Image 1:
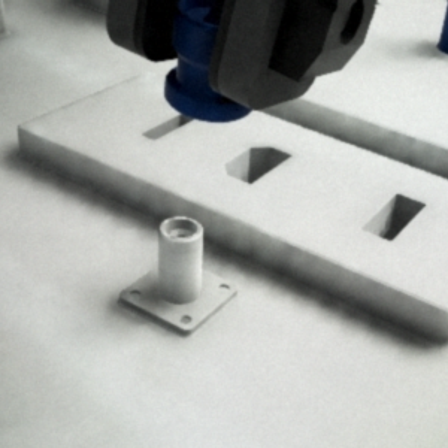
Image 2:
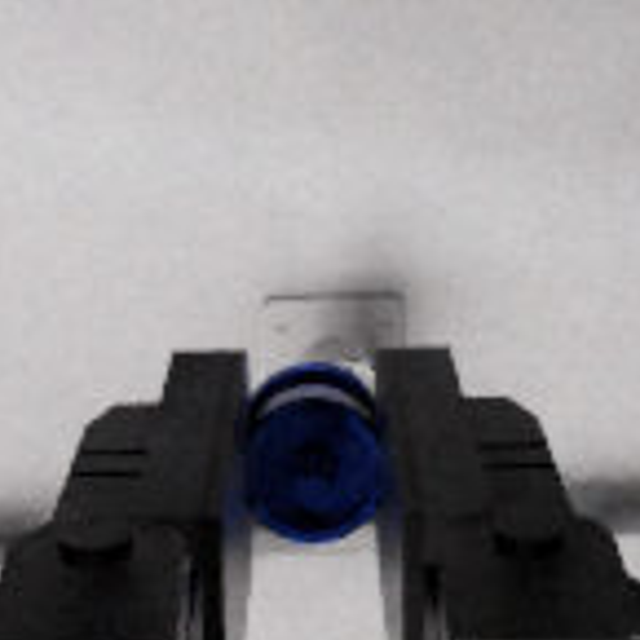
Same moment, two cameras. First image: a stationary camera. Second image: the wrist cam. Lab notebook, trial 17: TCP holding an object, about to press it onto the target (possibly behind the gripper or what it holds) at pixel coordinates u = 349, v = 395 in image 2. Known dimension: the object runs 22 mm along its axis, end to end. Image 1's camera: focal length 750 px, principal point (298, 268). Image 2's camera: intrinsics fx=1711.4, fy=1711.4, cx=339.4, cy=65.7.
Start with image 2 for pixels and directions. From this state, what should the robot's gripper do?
Swing the object's back end 6 deg to the right, pivoting on its leading end. Move the object 7.1 mm to the right and 2.5 mm toward the bottom of the picture. Then guide it straight on.
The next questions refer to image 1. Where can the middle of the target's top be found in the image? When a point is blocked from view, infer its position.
(180, 228)
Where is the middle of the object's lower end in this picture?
(209, 100)
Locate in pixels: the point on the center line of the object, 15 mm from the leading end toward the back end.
(220, 8)
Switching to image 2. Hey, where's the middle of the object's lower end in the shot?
(312, 434)
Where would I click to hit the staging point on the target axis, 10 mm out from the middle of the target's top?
(361, 415)
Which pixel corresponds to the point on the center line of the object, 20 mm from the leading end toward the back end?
(313, 487)
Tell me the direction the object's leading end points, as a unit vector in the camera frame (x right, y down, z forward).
[-0.02, -0.01, 1.00]
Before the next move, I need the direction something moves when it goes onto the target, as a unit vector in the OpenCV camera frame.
[-0.12, -0.02, 0.99]
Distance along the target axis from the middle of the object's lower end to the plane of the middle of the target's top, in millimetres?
28.5 mm
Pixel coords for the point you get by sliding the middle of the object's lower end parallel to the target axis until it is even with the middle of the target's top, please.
(287, 375)
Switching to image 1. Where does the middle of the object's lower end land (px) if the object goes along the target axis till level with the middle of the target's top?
(203, 248)
